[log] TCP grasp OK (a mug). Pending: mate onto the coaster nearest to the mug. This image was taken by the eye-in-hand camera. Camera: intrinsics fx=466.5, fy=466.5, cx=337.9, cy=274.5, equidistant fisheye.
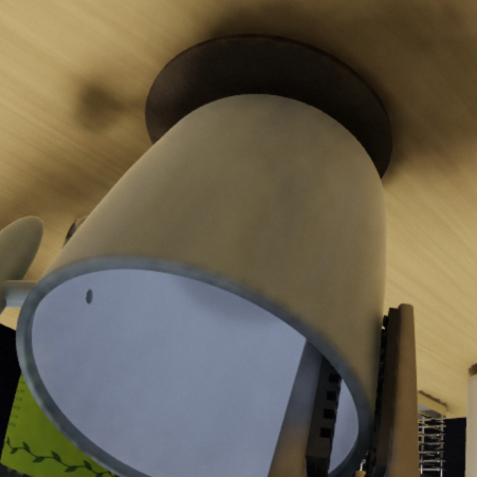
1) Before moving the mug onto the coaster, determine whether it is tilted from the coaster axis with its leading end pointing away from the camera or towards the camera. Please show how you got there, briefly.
If it were straight, the mug would be seen about 57° from end-on
It's seen about 29° from end-on
Its rear end leans 57 - 29 = 28° towards the camera, so its leading end points away from the camera
Final answer: away
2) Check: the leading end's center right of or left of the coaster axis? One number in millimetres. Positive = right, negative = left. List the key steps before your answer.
Leading end at (261, 215), coaster at (264, 144)
Gap along the axis ≈ 33.4 mm
Pushed straight on, it lands at (277, 148)
Its miss has a component of 13.8 px right
Scale that way ≈ 2.47 px/mm
Offset = 13.8 / 2.47 = 5.6 mm
Final answer: 5.6
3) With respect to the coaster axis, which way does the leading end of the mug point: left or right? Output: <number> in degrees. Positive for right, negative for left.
6
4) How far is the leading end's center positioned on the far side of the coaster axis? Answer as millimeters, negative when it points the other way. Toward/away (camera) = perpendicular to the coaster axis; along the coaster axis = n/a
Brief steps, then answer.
Leading end at (261, 215), coaster at (264, 144)
Gap along the axis ≈ 33.4 mm
Pushed straight on, it lands at (277, 148)
Its miss has a component of 1.1 px away from the camera
Scale that way ≈ 1.64 px/mm
Offset = 1.1 / 1.64 = 0.7 mm
Final answer: 0.7
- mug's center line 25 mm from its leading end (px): (246, 250)
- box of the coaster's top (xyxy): [144, 40, 391, 216]
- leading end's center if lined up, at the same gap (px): (246, 211)
